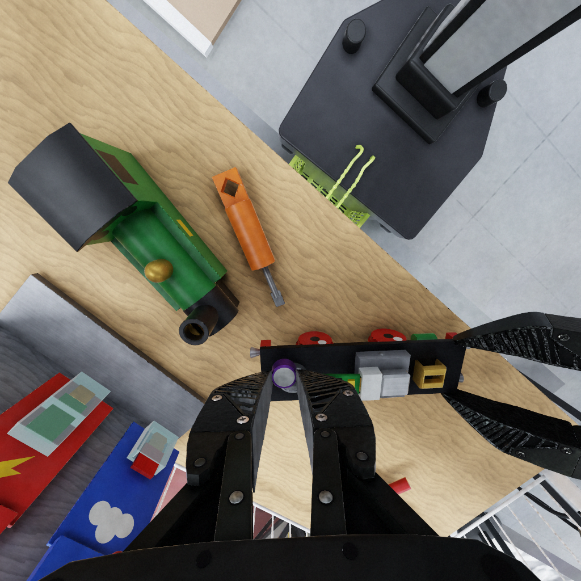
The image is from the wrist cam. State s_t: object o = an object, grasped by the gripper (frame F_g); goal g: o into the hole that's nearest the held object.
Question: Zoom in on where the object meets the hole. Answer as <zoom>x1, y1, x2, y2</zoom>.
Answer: <zoom>250, 310, 350, 410</zoom>
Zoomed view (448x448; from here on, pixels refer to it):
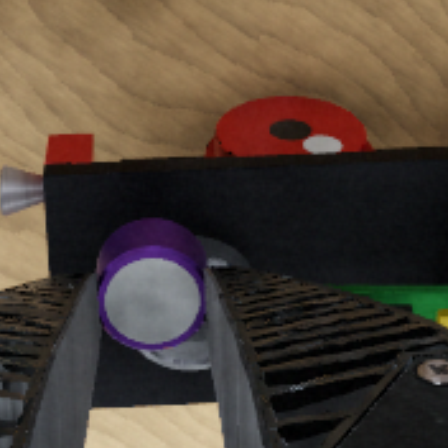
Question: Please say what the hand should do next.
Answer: Swing the object's rear end 5° away from the camera, pivoting on its leading end. Shift the object 6 mm right and 11 mm away from the camera. Then push it straight in.
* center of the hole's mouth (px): (192, 314)
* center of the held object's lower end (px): (152, 266)
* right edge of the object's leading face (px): (207, 264)
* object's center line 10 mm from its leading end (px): (152, 301)
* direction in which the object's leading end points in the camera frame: [-0.03, -0.22, 0.98]
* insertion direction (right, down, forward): [-0.04, -0.30, 0.95]
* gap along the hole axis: 2 mm
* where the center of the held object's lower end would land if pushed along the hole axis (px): (152, 260)
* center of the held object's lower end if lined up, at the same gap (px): (192, 321)
